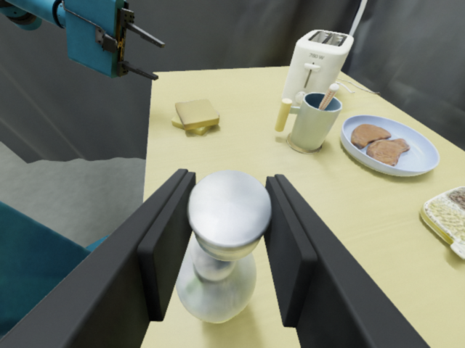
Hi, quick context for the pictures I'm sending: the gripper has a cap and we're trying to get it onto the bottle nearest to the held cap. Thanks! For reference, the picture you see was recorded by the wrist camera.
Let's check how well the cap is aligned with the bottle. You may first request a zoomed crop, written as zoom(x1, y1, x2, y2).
zoom(180, 150, 330, 300)
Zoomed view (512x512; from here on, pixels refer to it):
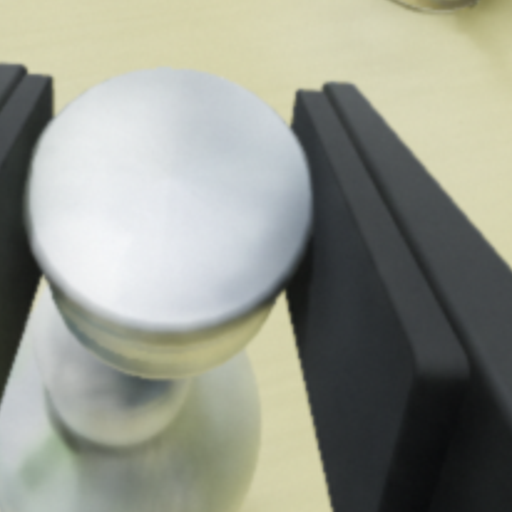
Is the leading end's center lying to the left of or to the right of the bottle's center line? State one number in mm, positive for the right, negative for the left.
6.9
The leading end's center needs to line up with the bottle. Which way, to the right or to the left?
Left
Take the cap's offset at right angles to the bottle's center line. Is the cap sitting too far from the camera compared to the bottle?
No
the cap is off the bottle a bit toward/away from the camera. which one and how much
toward, 0.9 mm
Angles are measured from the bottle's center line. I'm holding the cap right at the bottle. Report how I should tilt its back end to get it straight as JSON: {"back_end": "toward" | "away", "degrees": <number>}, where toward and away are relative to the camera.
{"back_end": "away", "degrees": 4.6}
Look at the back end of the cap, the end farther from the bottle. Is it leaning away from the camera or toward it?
Toward it
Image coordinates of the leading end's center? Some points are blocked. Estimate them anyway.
(165, 256)
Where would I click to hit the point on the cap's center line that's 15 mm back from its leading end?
(168, 208)
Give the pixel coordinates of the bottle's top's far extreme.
(117, 245)
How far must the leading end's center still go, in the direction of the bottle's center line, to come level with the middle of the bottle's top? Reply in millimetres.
27.5 mm
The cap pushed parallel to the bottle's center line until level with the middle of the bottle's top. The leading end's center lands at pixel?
(160, 328)
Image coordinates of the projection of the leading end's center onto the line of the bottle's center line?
(110, 251)
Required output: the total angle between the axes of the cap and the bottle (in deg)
4.6
